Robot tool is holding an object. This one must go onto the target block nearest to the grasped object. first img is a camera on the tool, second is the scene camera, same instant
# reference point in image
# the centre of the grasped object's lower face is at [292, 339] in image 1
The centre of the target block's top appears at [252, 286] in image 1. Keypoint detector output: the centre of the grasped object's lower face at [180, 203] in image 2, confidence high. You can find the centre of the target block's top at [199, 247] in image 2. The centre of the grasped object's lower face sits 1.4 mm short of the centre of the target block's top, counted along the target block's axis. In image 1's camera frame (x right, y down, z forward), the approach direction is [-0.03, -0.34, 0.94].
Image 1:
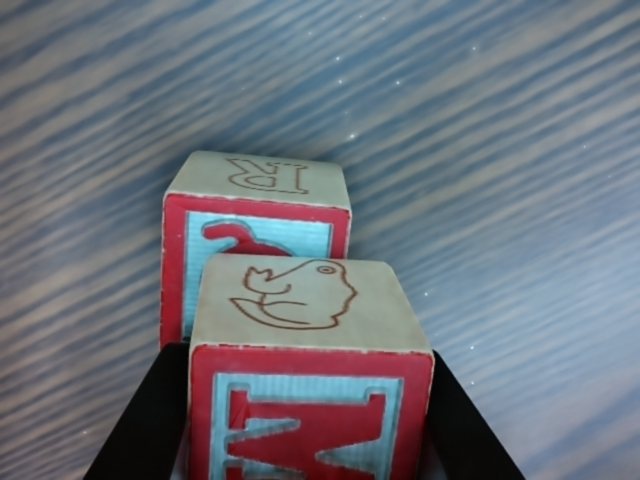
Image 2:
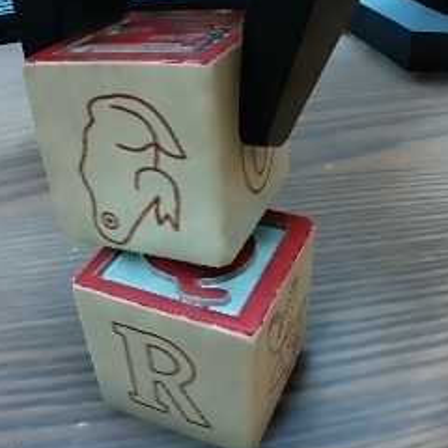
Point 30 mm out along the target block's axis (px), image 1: [236, 384]
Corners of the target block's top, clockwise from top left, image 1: [161, 189], [354, 206], [333, 373], [157, 360]
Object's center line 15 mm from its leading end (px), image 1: [298, 388]
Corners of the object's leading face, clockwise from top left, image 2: [60, 238], [148, 157], [290, 174], [228, 271]
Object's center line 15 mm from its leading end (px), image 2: [169, 122]
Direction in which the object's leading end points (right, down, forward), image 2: [0.04, 0.80, 0.60]
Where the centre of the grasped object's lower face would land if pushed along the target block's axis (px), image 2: [181, 210]
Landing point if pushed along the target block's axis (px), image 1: [292, 335]
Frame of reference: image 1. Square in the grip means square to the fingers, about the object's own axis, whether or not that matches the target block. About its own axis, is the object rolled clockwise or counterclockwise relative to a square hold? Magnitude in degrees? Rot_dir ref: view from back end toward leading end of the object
1° clockwise
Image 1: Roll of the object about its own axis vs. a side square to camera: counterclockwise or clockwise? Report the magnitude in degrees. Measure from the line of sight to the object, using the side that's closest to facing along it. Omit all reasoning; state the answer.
10° clockwise
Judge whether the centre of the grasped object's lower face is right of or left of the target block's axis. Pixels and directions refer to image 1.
Right
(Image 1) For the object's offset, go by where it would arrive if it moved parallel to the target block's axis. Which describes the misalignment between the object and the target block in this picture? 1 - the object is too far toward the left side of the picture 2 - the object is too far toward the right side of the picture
2
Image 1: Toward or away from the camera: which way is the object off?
Away from the camera
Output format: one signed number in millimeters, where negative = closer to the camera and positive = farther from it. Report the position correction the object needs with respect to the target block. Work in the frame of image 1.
-8
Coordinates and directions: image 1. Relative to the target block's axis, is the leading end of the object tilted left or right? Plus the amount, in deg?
4° left
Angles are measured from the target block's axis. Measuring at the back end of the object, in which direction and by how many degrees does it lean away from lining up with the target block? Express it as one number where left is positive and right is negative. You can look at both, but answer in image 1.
-4°
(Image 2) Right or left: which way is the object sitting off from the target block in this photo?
left
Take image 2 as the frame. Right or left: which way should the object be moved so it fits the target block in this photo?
right
